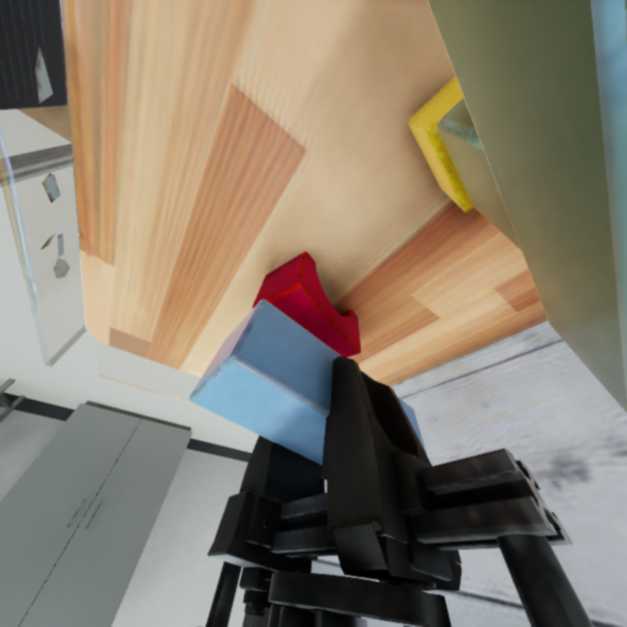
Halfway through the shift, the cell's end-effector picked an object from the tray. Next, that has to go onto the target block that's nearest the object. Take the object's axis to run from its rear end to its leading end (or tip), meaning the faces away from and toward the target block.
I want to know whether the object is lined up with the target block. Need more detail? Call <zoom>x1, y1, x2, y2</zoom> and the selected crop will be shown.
<zoom>130, 160, 430, 460</zoom>
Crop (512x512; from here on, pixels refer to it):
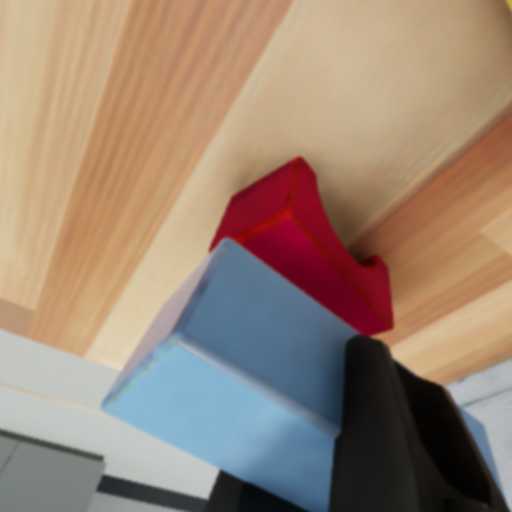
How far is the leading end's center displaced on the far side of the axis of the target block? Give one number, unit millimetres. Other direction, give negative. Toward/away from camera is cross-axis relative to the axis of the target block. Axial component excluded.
-0.8
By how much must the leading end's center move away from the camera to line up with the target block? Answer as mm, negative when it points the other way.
0.8
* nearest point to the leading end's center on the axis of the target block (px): (300, 367)
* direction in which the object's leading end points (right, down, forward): [0.10, -0.58, 0.81]
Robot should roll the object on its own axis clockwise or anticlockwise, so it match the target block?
clockwise
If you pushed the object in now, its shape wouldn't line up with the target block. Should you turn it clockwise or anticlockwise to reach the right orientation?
Turn it clockwise.
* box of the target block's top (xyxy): [203, 210, 396, 353]
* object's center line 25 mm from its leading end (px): (329, 463)
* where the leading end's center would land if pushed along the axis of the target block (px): (338, 296)
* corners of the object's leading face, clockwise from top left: (227, 232), (485, 422), (405, 456), (161, 305)
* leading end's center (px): (335, 368)
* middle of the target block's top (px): (308, 296)
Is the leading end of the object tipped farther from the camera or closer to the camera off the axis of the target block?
farther
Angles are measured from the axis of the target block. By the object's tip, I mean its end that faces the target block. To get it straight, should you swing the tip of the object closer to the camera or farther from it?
closer
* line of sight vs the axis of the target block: 51°
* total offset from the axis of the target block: 9.3 mm
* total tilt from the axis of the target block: 10°
